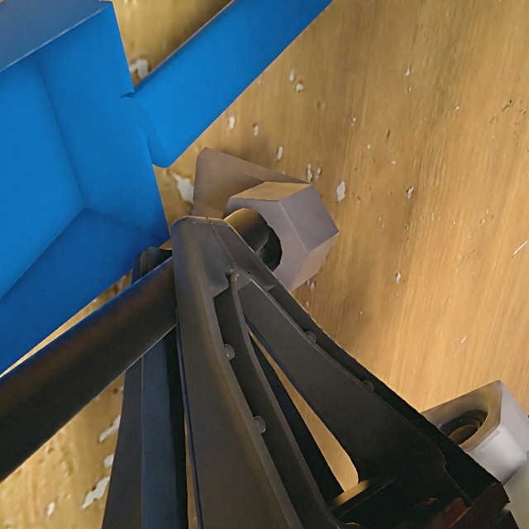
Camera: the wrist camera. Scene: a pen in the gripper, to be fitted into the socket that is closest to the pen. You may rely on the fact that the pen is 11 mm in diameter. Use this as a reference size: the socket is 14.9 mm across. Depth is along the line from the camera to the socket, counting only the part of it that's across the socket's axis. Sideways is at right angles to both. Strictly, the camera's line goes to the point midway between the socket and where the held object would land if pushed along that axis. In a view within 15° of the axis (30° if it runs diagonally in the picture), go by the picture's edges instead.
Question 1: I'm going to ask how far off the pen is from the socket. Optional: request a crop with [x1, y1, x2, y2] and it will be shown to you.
[170, 140, 350, 320]
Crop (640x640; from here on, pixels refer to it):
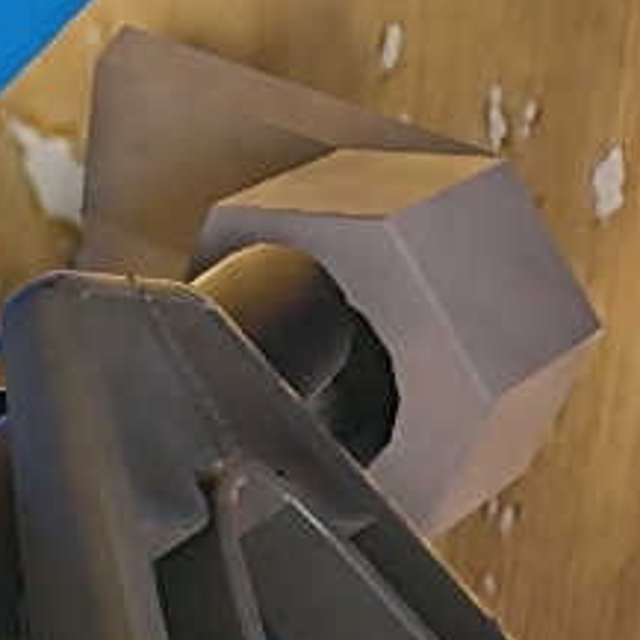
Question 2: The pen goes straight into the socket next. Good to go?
Not yet. Tilt the pen's rear end 6 degrees up in the image and 6 degrees away from the camera, pivoting on its leading end. Shift the pen 5 mm down in the image and 4 mm away from the camera. Then push it straight in.
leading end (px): [285, 314]
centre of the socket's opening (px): [308, 382]
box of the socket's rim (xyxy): [223, 284, 398, 478]
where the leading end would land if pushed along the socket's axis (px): [310, 301]
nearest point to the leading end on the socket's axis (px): [284, 396]
